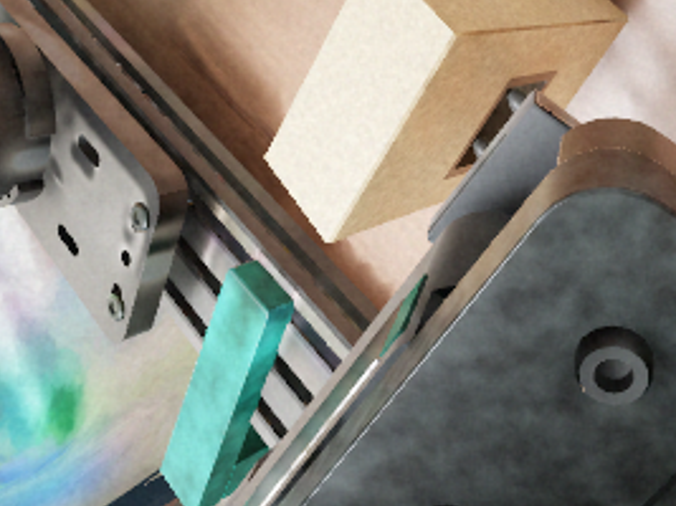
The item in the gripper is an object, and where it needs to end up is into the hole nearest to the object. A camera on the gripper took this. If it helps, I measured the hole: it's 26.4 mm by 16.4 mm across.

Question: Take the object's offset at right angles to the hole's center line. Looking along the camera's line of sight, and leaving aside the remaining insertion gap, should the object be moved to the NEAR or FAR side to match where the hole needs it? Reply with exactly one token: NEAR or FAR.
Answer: FAR
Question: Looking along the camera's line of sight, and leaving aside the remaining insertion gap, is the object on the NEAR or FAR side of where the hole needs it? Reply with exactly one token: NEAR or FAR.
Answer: NEAR
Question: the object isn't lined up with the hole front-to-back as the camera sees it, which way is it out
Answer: forward, toward the camera
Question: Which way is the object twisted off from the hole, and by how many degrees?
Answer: Clockwise, 6°
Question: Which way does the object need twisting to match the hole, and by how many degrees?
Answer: Counterclockwise, 6°
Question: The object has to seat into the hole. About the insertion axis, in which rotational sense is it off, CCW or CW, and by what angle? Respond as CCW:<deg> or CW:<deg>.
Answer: CW:6
